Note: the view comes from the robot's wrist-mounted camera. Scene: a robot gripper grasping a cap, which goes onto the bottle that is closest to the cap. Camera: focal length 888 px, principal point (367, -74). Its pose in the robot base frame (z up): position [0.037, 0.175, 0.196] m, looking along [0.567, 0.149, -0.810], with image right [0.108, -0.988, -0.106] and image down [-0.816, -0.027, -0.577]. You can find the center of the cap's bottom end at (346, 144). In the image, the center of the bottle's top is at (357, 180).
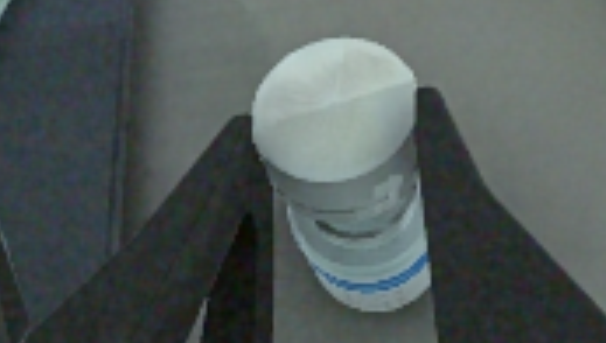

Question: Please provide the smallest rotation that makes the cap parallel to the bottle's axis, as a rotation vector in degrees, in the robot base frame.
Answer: [4, -9, 0]
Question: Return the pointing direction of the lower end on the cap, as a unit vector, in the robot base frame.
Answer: [-0.16, -0.06, -0.99]
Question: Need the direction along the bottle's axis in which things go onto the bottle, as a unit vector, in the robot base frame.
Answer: [0.00, 0.00, -1.00]
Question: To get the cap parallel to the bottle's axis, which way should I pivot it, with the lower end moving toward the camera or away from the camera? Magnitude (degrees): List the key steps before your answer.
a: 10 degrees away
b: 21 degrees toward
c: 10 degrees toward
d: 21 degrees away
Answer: Lower end at (346, 144)
10 mm back along its center line: (335, 111)
If it were straight, that would be at (338, 120)
The difference has a component of 9.9 px away from the camera
At about 5.88 px/mm, that's 9.9 / 5.88 = 1.7 mm
Its upper end leans asin(1.7 / 10) = 10° that way, so its lower end points toward the camera
So: a
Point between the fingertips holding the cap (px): (341, 128)
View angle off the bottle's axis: 21 degrees
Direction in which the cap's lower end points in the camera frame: [0.15, 0.70, 0.70]
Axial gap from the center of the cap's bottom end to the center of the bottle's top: 16.5 mm
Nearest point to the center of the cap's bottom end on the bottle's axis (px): (346, 146)
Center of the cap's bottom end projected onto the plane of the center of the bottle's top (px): (357, 179)
